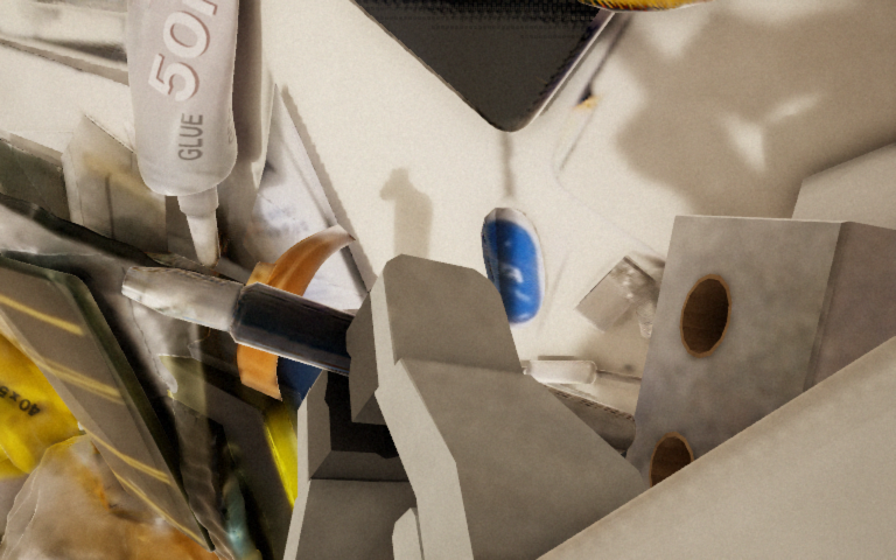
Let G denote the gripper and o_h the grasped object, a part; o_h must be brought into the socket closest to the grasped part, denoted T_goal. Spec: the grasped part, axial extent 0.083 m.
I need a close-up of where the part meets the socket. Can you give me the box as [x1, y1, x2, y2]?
[560, 340, 770, 550]
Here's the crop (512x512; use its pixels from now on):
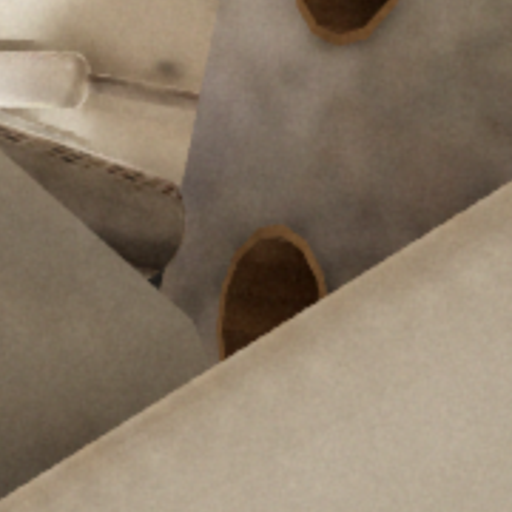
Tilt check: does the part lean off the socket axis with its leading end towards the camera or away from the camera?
Away
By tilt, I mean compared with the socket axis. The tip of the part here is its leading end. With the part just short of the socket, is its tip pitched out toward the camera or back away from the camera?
Back away from the camera
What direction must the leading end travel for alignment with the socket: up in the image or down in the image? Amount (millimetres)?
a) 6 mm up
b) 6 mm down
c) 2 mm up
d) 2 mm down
b
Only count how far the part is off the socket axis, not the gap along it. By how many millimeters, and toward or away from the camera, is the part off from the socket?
4 mm away from the camera.
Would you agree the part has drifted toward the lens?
No
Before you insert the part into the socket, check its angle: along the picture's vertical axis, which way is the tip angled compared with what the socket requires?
Down
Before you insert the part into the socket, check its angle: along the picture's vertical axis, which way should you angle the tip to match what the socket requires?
Up
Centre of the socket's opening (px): x=269, y=325
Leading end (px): x=160, y=231
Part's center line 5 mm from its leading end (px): x=103, y=213
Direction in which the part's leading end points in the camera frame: [0.90, 0.33, 0.30]
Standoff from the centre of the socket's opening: 6 mm
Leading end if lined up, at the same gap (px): x=185, y=316
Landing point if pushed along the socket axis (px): x=240, y=240
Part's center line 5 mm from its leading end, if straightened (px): x=95, y=223
